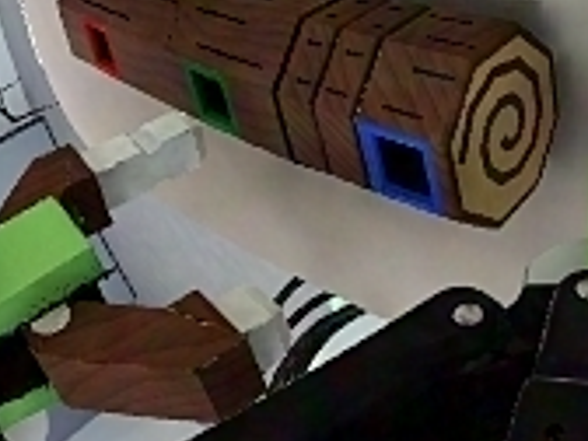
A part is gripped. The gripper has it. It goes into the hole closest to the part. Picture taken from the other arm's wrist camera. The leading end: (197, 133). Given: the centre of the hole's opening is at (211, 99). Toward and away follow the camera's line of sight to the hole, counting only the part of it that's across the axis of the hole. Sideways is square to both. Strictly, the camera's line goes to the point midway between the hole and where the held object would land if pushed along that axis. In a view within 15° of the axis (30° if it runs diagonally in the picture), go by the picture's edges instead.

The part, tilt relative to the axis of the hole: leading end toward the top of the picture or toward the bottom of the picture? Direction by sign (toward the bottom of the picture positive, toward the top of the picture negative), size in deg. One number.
6
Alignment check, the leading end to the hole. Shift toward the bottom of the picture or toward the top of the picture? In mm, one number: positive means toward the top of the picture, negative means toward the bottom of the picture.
6.1
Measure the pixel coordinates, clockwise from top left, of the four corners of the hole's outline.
(191, 71), (219, 82), (232, 127), (204, 114)
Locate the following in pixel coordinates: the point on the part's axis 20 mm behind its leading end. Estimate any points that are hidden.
(136, 162)
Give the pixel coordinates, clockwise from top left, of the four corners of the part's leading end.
(185, 110), (202, 125), (210, 156), (193, 141)
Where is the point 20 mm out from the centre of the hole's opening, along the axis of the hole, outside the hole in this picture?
(157, 131)
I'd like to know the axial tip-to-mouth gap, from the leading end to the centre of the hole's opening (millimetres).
10.4
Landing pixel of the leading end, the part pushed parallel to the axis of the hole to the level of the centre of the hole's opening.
(224, 116)
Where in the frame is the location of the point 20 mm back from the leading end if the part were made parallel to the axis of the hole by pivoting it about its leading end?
(141, 168)
